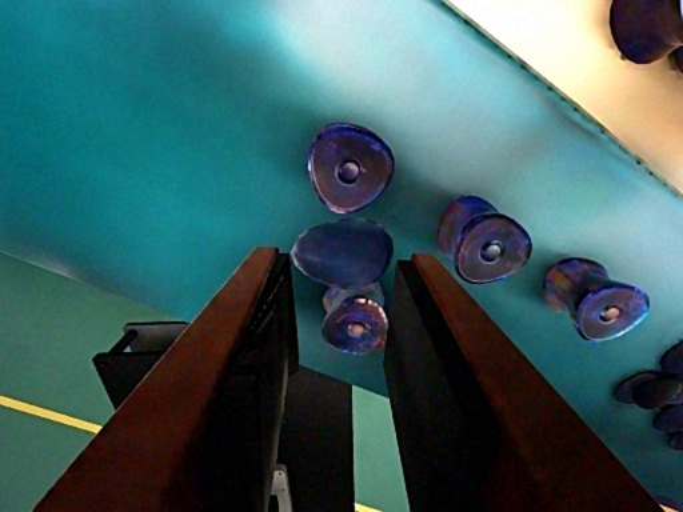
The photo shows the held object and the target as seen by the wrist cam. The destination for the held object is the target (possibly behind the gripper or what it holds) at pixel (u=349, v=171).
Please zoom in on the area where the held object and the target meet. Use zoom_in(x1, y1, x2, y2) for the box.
zoom_in(190, 70, 500, 380)
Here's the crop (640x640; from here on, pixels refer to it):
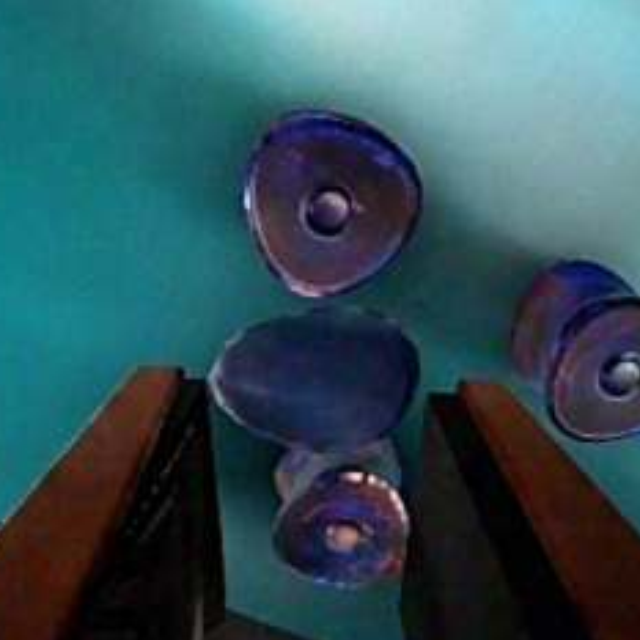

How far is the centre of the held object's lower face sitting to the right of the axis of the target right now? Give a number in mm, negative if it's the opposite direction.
-1.6

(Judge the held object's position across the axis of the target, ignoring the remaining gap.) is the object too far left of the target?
yes

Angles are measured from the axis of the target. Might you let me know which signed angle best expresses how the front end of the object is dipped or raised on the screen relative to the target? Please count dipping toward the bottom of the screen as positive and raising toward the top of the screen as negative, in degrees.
-22°

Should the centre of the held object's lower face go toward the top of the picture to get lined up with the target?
yes

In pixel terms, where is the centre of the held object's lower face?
x=319, y=381

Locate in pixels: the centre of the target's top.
x=329, y=210

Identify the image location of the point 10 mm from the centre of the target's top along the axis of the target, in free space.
x=331, y=226

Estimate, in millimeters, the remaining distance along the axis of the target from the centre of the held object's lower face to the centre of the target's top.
Can't tell exactly when looking along the axis: about 23 to 34 mm. A look from the side would help.

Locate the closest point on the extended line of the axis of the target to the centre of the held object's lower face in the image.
x=337, y=268

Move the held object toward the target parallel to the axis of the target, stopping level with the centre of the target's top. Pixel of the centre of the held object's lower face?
x=317, y=294

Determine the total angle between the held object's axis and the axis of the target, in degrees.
22 deg
